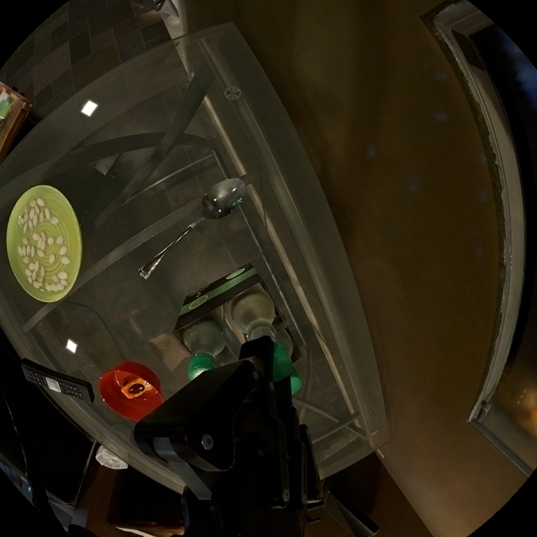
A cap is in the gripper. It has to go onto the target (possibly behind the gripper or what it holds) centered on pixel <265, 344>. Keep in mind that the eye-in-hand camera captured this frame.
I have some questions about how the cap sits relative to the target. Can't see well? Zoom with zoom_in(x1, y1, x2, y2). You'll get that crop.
zoom_in(210, 290, 310, 390)
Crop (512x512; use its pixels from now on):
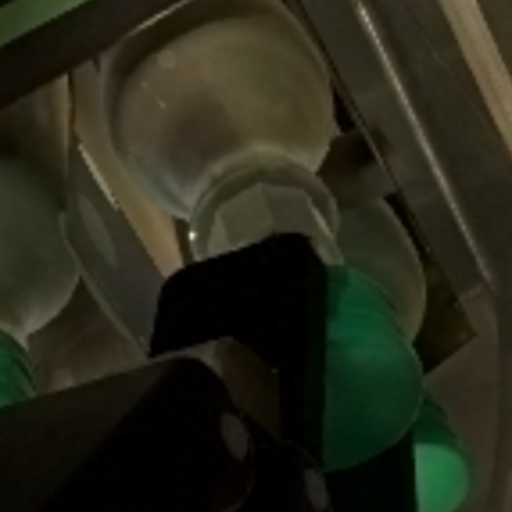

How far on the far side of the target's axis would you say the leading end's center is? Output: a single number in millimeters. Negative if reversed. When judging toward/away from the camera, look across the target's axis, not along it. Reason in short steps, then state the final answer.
Leading end at (306, 333), target at (283, 276)
Gap along the axis ≈ 22.6 mm
Pushed straight on, it lands at (275, 253)
Its miss has a component of 25.0 px closer to the camera
Scale that way ≈ 5.19 px/mm
Offset = 25.0 / 5.19 = 4.8 mm
Final answer: -4.8

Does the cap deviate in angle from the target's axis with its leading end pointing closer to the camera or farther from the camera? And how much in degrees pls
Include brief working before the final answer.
Leading end at (306, 333)
10 mm back along its center line: (322, 377)
If it were straight, that would be at (322, 374)
The difference has a component of 3.7 px farther from the camera
At about 5.63 px/mm, that's 3.7 / 5.63 = 0.7 mm
Its back end leans asin(0.7 / 10) = 4° that way, so its leading end points closer to the camera
Final answer: 4° closer
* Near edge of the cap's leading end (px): (280, 268)
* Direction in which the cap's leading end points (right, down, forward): [-0.22, -0.30, 0.93]
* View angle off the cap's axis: 41°
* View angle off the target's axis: 34°
